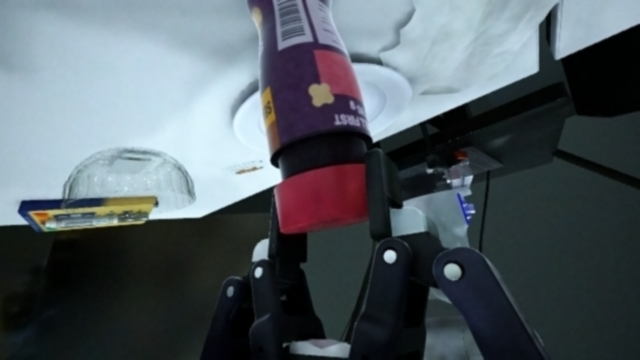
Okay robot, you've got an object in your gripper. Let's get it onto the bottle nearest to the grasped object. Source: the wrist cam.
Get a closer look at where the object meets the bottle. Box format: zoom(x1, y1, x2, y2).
zoom(240, 100, 400, 260)
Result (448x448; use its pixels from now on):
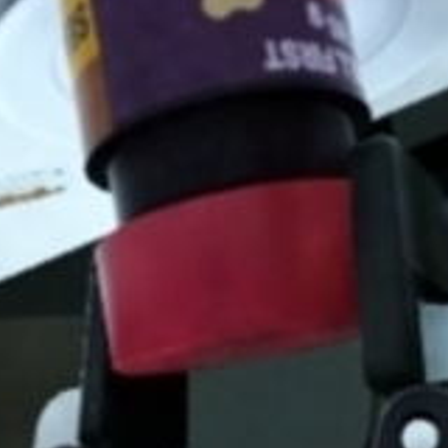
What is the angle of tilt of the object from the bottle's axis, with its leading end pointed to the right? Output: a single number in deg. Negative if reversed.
+0.8
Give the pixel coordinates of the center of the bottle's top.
(242, 214)
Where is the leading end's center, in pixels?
(243, 229)
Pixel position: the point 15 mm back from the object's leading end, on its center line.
(259, 316)
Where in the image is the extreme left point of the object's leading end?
(99, 256)
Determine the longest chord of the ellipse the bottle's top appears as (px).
252
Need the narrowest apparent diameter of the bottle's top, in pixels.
62
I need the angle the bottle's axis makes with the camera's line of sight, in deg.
76.0
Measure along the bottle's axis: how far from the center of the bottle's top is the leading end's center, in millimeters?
2.4 mm
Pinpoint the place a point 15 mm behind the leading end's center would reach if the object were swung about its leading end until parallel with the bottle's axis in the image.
(261, 316)
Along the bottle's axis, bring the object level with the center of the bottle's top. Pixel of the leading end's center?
(240, 215)
